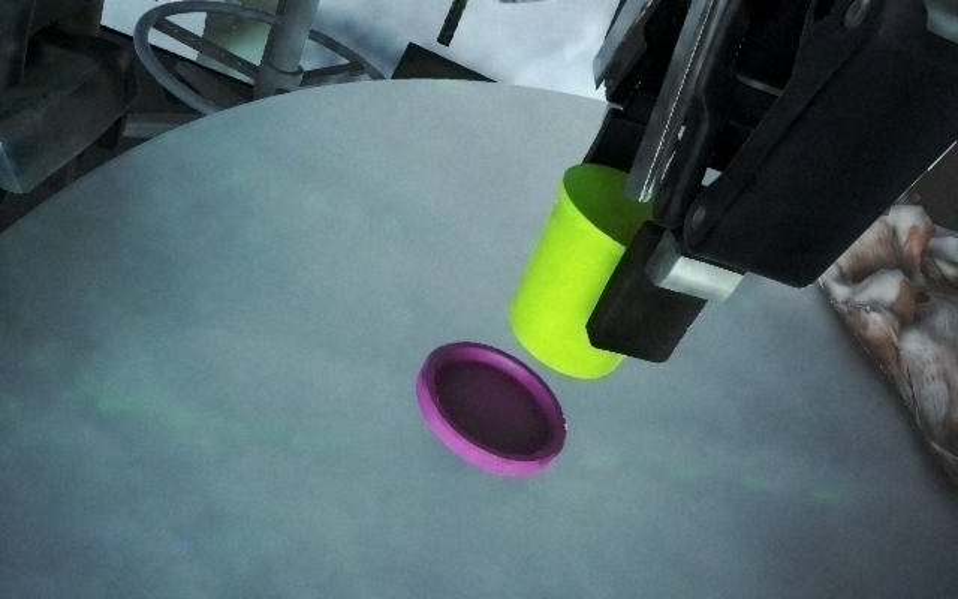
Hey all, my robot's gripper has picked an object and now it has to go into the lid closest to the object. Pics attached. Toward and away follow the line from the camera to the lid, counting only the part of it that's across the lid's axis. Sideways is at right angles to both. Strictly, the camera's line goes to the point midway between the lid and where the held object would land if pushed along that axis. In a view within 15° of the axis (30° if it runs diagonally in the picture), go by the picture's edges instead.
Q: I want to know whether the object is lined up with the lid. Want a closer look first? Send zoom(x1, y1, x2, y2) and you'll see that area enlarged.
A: zoom(350, 90, 740, 480)
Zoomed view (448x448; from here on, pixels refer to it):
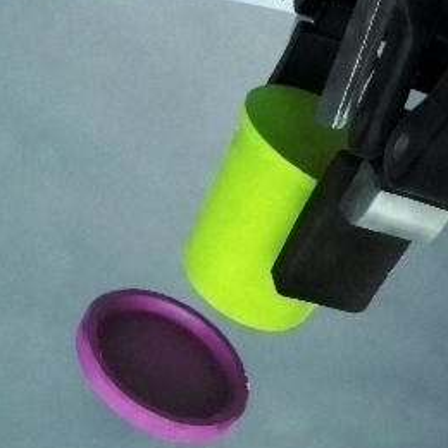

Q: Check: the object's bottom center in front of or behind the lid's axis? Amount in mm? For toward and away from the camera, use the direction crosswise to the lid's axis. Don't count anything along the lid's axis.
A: behind, 8.8 mm

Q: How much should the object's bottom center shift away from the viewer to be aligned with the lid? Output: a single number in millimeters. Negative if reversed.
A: -8.8

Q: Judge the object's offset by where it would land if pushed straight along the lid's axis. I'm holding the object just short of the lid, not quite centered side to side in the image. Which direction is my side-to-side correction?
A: Leftward.

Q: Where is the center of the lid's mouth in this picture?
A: [167, 353]

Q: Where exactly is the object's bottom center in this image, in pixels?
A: [243, 281]

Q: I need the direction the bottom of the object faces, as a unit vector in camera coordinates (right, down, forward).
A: [-0.38, 0.76, 0.53]

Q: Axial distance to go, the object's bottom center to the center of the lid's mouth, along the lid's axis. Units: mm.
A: 26.3 mm

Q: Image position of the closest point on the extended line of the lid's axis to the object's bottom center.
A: [209, 282]

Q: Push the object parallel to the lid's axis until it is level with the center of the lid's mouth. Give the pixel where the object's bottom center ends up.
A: [200, 350]

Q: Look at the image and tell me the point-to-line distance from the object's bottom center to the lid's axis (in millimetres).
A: 11.4 mm
